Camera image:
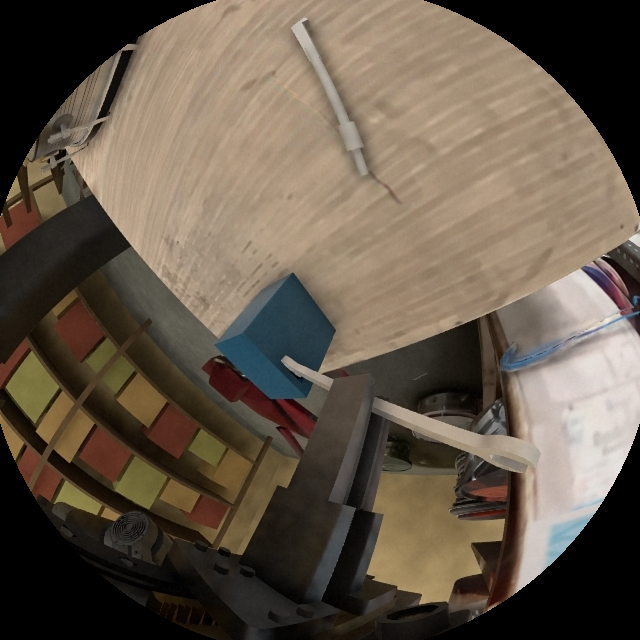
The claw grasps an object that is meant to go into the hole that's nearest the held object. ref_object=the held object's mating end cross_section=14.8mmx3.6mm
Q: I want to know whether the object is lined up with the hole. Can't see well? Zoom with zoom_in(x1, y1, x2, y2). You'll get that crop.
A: zoom_in(240, 290, 380, 430)
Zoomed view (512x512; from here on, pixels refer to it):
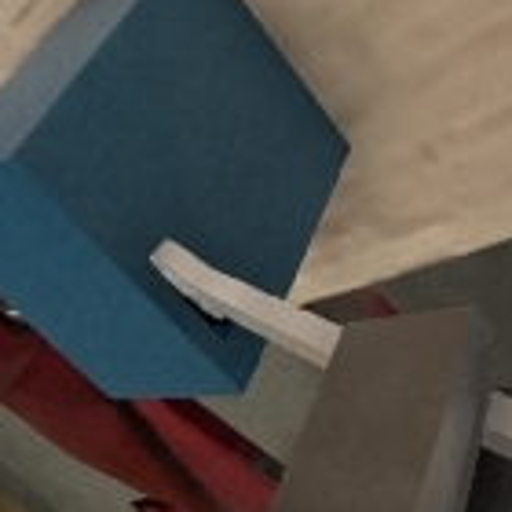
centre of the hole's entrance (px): (203, 305)
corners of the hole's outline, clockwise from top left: (181, 266), (234, 322), (225, 341), (170, 286)
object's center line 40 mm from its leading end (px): (312, 338)
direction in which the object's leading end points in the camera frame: [-0.55, -0.05, 0.84]
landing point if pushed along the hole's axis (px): (157, 272)
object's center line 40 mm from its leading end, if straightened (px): (376, 229)
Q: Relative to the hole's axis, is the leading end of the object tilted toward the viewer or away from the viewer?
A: away
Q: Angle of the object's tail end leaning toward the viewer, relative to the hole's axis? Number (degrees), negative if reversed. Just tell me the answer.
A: 19
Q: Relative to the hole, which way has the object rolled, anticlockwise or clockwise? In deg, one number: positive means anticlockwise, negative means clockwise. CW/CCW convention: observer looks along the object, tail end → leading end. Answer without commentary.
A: 2
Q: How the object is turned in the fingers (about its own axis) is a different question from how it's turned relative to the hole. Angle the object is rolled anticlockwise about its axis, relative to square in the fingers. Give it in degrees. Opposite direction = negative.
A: -1
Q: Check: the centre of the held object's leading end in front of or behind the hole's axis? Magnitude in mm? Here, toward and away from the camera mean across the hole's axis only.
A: in front, 9 mm
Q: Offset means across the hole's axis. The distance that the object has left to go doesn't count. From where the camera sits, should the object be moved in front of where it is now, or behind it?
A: behind
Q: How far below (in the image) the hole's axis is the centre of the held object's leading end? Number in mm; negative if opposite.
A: -7
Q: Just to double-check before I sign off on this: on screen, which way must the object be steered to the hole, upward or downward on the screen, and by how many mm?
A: Downward, 7 mm
